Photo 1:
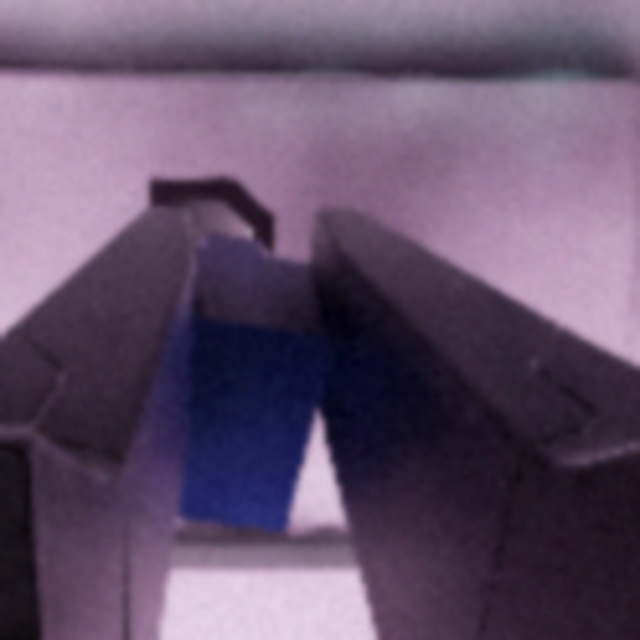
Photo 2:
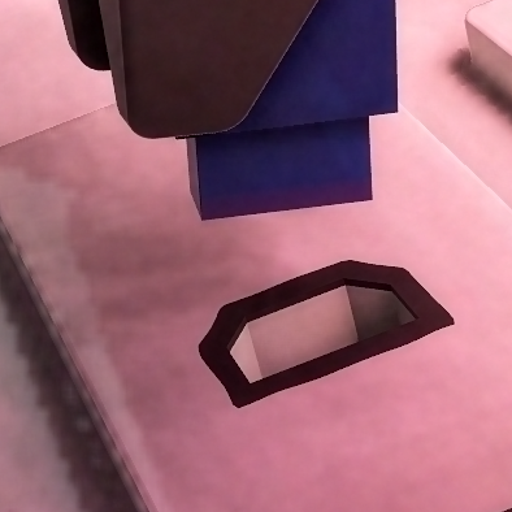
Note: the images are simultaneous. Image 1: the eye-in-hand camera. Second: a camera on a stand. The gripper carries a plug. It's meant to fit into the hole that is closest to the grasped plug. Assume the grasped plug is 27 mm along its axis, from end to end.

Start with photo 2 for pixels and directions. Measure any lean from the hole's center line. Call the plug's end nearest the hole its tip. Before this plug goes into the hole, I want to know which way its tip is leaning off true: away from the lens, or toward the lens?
Toward the lens
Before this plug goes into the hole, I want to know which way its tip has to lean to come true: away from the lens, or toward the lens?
Away from the lens
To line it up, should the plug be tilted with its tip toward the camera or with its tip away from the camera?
Tilt it 5° with its tip away from the camera.
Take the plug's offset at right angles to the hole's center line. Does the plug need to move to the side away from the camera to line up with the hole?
No
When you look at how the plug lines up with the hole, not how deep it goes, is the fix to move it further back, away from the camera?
No
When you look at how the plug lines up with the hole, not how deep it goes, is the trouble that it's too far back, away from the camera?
Yes
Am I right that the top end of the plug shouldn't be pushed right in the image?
Yes
